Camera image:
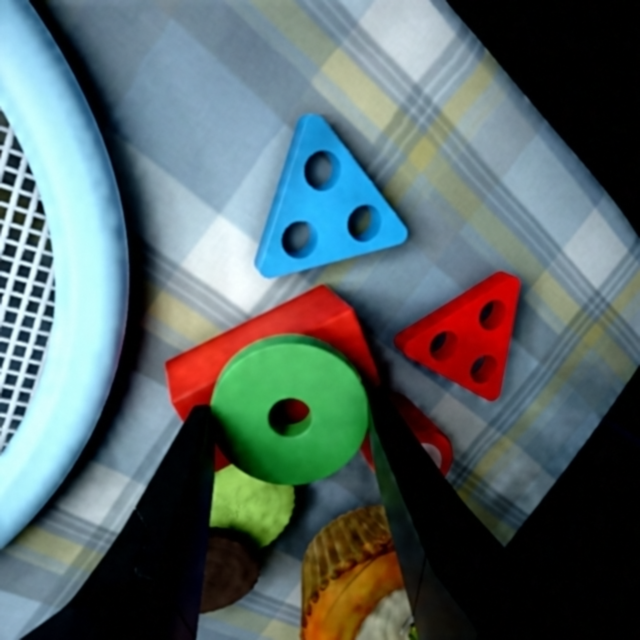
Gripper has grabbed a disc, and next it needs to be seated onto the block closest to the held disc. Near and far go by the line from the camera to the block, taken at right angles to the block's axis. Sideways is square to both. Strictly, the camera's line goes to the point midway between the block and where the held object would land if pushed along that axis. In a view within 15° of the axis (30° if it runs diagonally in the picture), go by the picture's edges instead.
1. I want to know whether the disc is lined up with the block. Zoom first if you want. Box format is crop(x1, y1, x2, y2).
crop(80, 170, 470, 560)
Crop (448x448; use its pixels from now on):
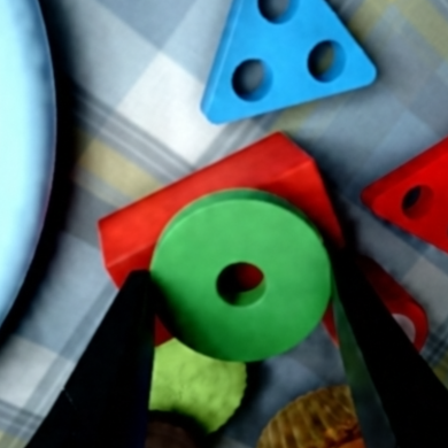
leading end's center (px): [241, 269]
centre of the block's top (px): [233, 256]
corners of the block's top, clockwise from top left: [101, 265], [314, 157], [349, 247], [154, 352]
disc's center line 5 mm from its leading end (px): [241, 279]
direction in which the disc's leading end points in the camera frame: [-0.05, -0.32, 0.95]
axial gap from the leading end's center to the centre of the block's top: 7 mm
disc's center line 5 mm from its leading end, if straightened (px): [246, 279]
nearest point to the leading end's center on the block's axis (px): [240, 268]
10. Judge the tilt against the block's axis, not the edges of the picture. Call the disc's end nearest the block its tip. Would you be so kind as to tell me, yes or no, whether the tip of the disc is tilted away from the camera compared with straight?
Yes
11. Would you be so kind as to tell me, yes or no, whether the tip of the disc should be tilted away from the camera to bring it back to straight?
No
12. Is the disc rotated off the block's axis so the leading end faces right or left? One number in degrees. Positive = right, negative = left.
+13
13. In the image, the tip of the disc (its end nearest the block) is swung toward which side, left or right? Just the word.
right
